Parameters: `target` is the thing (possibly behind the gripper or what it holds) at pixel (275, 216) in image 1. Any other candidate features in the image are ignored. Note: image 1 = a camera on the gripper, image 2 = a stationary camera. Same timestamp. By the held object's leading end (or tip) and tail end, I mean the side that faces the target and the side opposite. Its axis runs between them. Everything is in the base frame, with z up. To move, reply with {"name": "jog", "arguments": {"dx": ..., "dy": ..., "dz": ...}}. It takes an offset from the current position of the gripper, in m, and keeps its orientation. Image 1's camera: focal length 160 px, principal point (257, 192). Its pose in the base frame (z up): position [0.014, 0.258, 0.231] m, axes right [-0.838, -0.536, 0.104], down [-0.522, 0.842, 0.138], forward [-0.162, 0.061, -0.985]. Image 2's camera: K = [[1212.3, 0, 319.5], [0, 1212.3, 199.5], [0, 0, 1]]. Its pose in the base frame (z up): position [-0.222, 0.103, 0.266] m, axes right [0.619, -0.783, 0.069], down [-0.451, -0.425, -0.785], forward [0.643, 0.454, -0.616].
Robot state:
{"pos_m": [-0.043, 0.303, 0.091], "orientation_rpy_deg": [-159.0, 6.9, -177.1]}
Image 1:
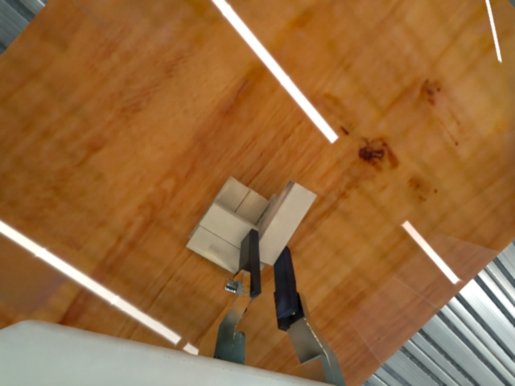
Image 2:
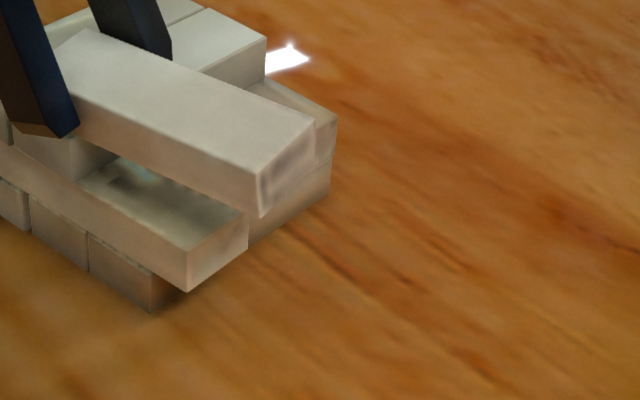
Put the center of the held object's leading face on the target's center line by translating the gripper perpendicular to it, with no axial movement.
{"name": "jog", "arguments": {"dx": -0.002, "dy": 0.001, "dz": 0.000}}
